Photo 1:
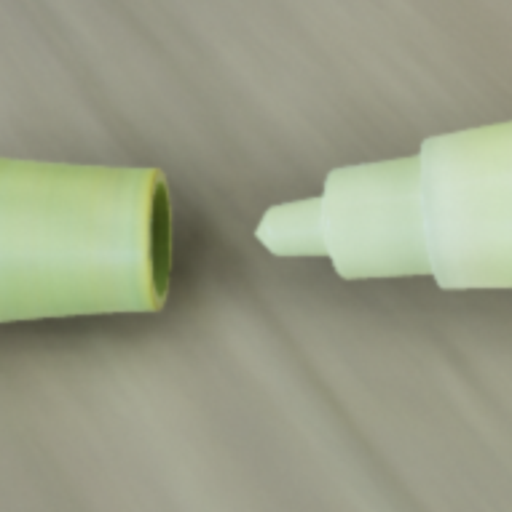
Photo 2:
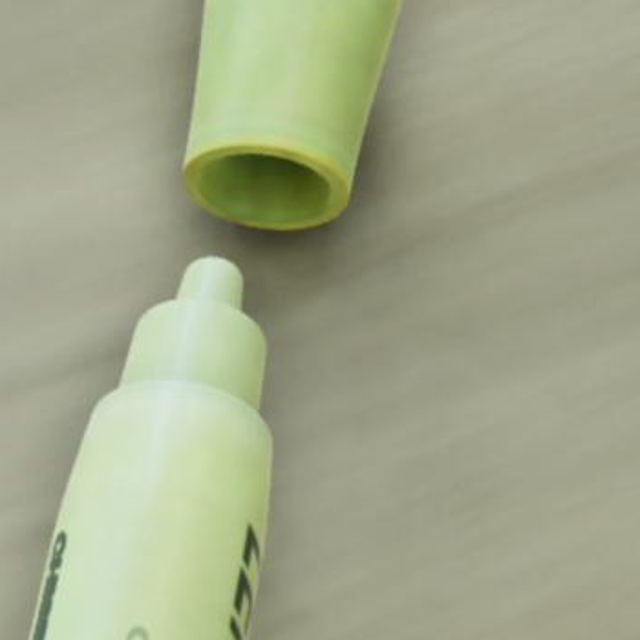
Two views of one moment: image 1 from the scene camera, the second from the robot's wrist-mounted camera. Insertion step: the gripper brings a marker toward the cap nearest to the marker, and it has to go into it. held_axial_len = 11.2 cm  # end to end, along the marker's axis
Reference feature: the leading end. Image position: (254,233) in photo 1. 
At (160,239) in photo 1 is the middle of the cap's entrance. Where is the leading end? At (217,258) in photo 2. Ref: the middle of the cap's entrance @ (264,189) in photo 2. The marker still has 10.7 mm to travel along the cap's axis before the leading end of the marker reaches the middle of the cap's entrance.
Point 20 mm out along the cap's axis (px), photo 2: (225,389)
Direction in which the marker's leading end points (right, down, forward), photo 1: [-0.99, 0.11, 0.03]
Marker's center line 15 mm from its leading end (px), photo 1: (395,217)

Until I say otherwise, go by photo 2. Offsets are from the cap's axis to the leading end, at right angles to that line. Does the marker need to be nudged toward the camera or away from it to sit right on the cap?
Away from it

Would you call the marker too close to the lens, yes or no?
Yes
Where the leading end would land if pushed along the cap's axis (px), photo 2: (239,149)
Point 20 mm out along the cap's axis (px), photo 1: (346,238)
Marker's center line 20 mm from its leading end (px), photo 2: (179,443)

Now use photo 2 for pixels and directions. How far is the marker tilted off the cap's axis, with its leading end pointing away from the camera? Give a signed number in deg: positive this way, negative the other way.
+13
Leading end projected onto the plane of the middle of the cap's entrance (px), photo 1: (149,234)
